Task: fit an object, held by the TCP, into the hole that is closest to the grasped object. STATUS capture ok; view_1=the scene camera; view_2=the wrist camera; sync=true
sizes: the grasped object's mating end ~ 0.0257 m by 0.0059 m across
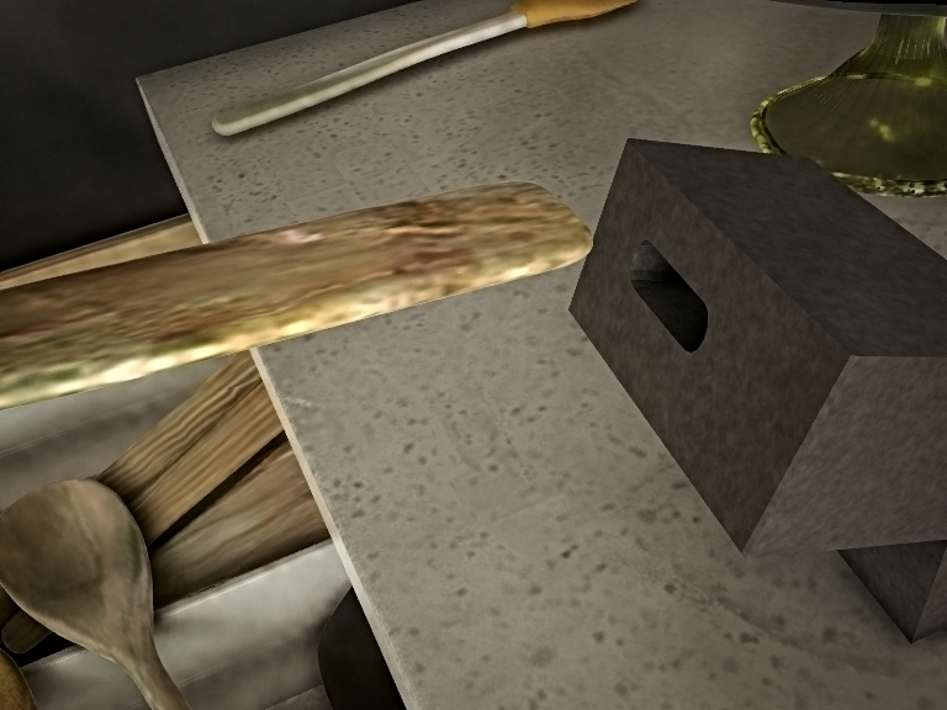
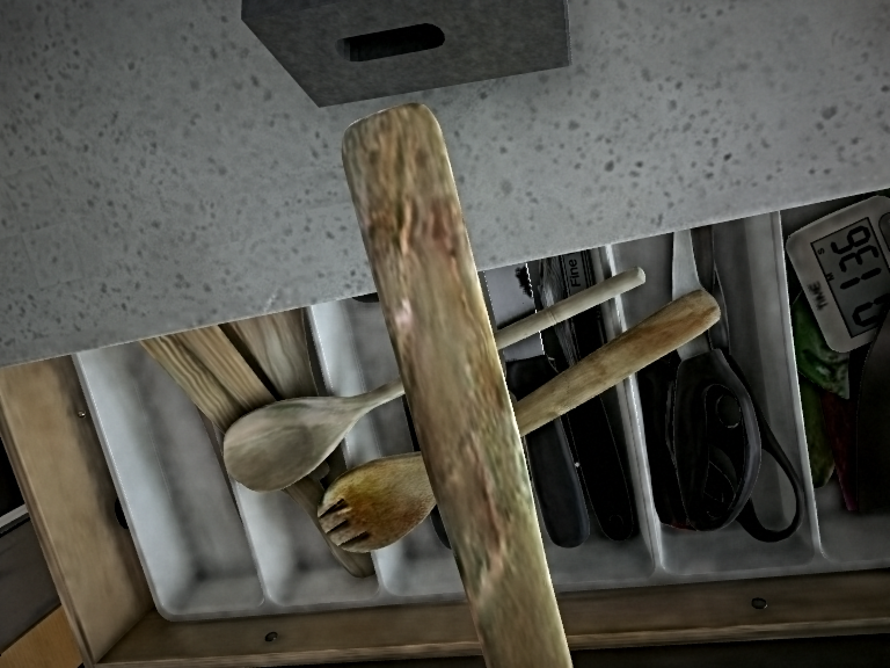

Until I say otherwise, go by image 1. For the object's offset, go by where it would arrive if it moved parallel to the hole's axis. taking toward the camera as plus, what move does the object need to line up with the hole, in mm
-12 mm
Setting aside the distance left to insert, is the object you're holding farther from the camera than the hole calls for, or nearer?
Nearer
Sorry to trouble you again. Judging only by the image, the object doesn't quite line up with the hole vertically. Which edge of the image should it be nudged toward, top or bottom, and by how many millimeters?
Bottom, 15 mm
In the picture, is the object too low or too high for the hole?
It's too high in the picture.
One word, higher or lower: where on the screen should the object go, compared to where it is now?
lower
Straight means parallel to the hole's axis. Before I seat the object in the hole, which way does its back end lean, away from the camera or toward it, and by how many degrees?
Toward the camera, by 4 degrees.
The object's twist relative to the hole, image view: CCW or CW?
CW
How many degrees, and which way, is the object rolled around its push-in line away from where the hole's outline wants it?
2° clockwise.
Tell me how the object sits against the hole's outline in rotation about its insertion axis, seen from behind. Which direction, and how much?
Clockwise, 2 degrees
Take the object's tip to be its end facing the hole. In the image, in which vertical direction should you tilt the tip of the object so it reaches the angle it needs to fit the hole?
Down
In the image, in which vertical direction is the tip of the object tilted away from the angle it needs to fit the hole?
Up
